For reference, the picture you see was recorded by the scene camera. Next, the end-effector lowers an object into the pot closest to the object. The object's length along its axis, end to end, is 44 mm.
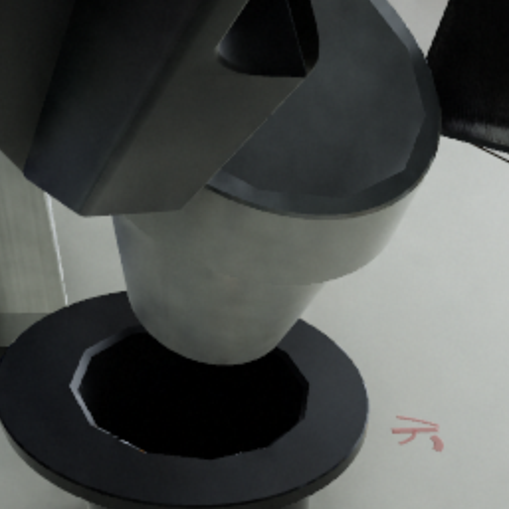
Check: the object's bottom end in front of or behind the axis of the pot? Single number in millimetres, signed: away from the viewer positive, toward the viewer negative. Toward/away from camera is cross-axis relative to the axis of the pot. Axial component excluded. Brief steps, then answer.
Lower end at [211, 297], pot at [196, 384]
Gap along the axis ≈ 16.3 mm
Pushed straight in, it lands at [215, 391]
Its miss has a component of 6.2 px toward the viewer
Scale that way ≈ 4.34 px/mm
Offset = 6.2 / 4.34 = 1.4 mm
=> -1.4

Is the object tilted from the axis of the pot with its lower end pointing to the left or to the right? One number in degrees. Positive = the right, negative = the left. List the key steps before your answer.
Lower end at [211, 297]
30 mm back along its center line: [247, 154]
If it were straight, that would be at [200, 61]
The difference has a component of 40.0 px to the right
At about 10.3 px/mm, that's 40.0 / 10.3 = 3.9 mm
Its top leans asin(3.9 / 30) = 7° that way, so its lower end points to the left
=> -7

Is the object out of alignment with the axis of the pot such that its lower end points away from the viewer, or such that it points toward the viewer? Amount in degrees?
Away, 26°

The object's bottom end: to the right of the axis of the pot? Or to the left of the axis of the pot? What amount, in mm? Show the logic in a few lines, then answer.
Lower end at [211, 297], pot at [196, 384]
Gap along the axis ≈ 16.3 mm
Pushed straight in, it lands at [215, 391]
Its miss has a component of 18.5 px to the right
Scale that way ≈ 7.41 px/mm
Offset = 18.5 / 7.41 = 2.5 mm
=> Right, 2.5 mm
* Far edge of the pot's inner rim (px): [194, 323]
